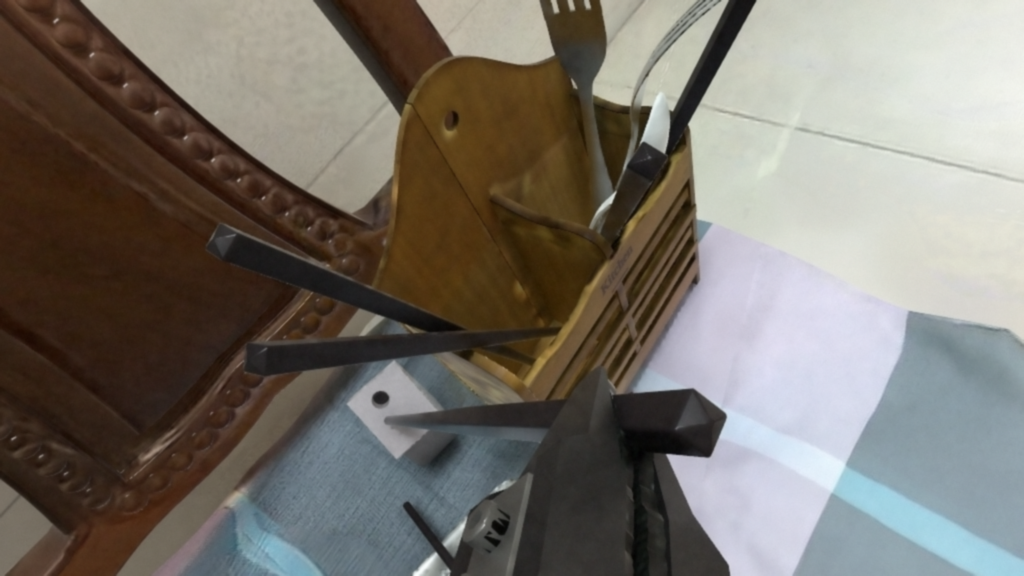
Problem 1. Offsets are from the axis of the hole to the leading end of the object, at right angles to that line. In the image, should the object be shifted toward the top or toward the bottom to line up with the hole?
Toward the top

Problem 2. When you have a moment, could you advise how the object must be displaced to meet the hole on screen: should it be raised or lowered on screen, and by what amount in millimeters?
Raised, 10.2 mm

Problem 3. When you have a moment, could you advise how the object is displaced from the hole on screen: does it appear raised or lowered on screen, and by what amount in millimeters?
Lowered, 10.2 mm

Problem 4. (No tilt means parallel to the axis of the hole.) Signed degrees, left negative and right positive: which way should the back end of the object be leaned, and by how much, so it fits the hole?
-10°

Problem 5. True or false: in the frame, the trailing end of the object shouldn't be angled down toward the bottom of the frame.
False

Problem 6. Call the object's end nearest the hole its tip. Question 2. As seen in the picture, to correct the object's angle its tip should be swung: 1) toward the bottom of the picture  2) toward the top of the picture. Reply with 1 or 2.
2

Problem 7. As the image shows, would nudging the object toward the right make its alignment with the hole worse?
Yes

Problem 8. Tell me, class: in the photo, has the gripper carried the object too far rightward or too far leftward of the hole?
It has carried it too far rightward.
